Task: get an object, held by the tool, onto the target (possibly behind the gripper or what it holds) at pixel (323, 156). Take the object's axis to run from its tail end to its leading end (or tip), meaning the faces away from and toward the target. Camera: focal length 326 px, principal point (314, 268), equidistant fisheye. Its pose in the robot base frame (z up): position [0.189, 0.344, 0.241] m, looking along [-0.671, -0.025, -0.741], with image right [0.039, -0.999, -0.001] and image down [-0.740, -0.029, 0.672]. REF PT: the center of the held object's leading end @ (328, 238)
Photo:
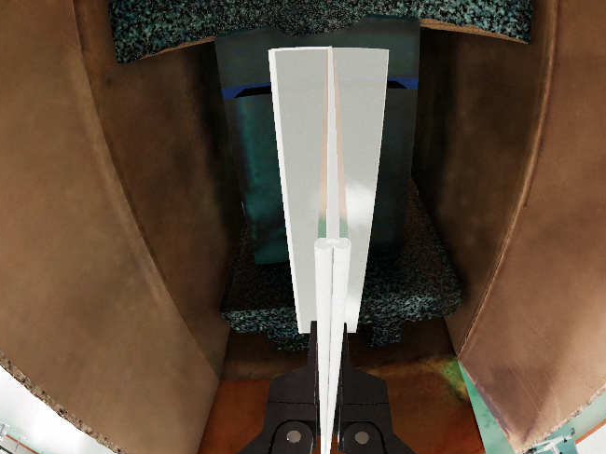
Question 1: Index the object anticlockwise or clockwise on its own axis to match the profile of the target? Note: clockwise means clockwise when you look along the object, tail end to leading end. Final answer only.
anticlockwise
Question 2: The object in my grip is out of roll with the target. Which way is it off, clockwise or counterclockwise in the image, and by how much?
Clockwise, by 2°.
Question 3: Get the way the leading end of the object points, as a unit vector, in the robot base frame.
[0.12, -0.01, -0.99]
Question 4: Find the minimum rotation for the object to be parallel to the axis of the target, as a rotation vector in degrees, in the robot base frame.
[0, 7, 0]
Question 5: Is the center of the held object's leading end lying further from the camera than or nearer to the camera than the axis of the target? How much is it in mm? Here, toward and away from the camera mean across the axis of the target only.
nearer, 0.3 mm
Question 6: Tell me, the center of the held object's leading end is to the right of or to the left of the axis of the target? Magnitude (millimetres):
0.0 mm
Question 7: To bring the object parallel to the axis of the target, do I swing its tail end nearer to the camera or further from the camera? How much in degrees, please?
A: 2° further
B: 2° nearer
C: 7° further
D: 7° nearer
D
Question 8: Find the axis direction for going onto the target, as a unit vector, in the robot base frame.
[0.00, 0.00, -1.00]
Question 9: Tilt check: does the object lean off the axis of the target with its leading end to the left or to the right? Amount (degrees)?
right, 1°
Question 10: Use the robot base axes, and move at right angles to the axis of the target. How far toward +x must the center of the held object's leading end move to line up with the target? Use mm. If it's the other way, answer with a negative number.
-0.3
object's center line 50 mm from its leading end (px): (330, 315)
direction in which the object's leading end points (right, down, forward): [0.01, -0.76, 0.66]
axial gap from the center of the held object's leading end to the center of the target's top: 117.0 mm
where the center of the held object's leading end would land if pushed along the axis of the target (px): (323, 156)
